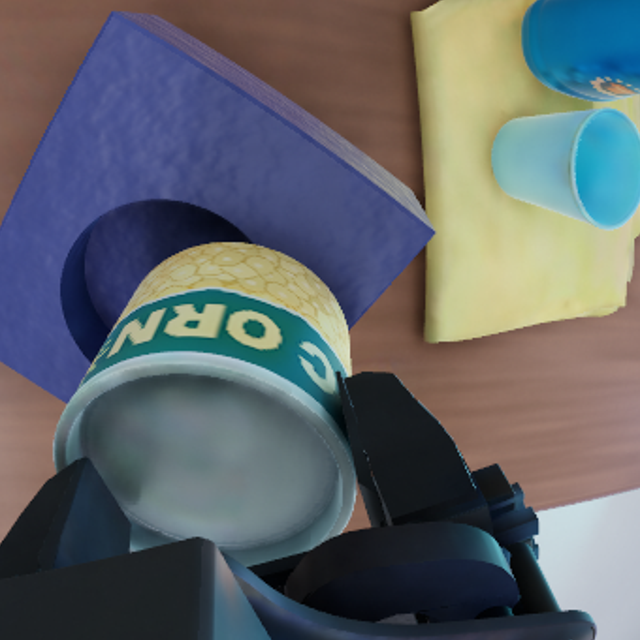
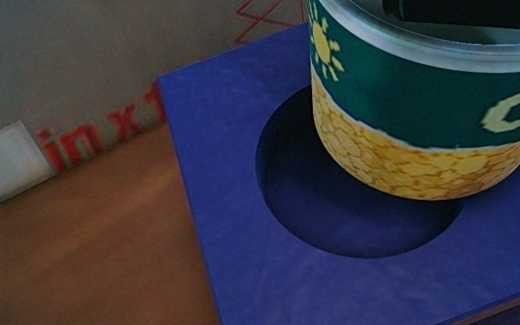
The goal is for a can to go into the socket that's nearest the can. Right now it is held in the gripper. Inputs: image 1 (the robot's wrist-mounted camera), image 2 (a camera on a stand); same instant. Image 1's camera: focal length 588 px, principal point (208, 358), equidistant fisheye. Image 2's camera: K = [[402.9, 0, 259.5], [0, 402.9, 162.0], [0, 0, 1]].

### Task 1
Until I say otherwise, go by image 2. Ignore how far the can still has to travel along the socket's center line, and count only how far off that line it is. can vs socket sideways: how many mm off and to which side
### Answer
14.9 mm, right
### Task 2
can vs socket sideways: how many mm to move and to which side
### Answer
14.9 mm, left
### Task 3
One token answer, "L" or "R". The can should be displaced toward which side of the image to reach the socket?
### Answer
L
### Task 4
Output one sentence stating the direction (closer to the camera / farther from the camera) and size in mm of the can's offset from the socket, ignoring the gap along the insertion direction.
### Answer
The can is 17.2 mm farther from the camera.
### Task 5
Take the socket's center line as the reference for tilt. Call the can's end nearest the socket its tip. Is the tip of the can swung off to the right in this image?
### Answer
No.
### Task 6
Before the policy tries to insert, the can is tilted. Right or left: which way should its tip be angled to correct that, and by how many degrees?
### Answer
Right, 2 degrees
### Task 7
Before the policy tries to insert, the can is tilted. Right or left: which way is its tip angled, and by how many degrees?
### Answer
Left, 2 degrees
